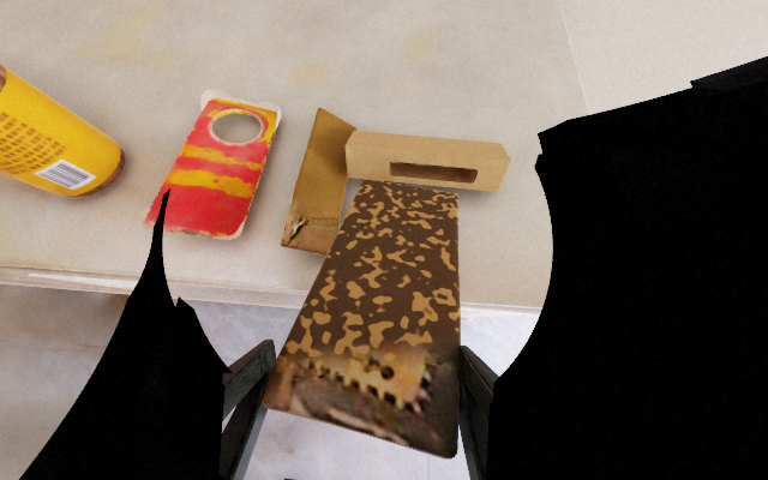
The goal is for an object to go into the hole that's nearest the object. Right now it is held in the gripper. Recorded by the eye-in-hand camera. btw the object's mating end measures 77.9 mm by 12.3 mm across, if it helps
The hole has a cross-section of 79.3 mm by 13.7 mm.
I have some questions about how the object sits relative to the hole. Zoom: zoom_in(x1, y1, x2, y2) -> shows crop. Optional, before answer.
zoom_in(260, 30, 710, 480)
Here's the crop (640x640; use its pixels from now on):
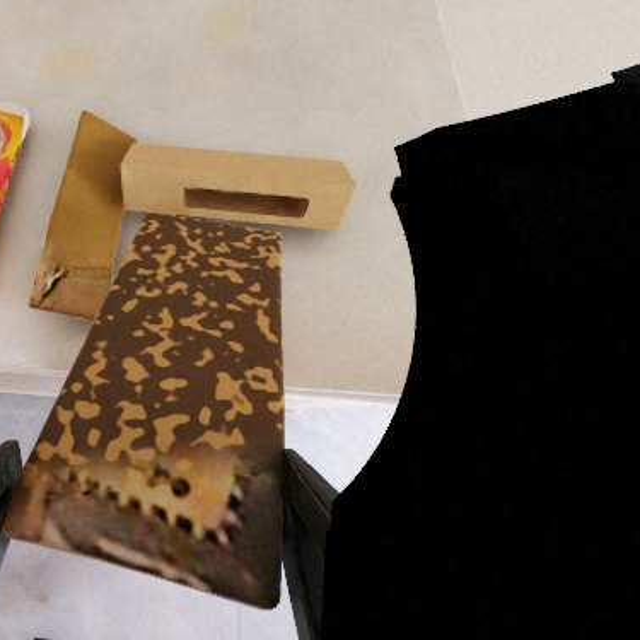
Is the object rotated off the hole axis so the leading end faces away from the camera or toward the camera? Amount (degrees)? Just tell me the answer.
toward, 3 degrees
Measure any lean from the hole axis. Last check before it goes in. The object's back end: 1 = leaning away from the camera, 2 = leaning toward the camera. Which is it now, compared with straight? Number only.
1
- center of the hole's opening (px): [243, 202]
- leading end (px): [211, 227]
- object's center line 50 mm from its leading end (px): [197, 289]
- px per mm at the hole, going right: 1.6
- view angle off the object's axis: 36 degrees
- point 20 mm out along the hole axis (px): [244, 219]
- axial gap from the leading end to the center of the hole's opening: 29 mm
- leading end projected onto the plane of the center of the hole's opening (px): [213, 203]
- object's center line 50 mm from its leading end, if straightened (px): [207, 284]
